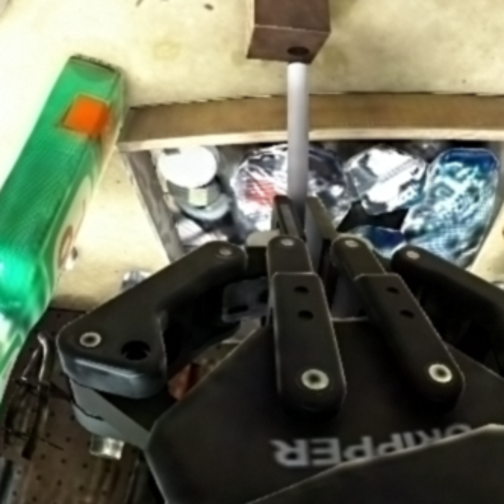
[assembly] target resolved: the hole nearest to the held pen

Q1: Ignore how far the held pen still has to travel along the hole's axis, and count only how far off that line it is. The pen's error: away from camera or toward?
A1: Toward the camera.
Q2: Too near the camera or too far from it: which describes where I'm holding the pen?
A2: Too near the camera.
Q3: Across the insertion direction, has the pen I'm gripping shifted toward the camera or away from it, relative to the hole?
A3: It has shifted toward the camera.
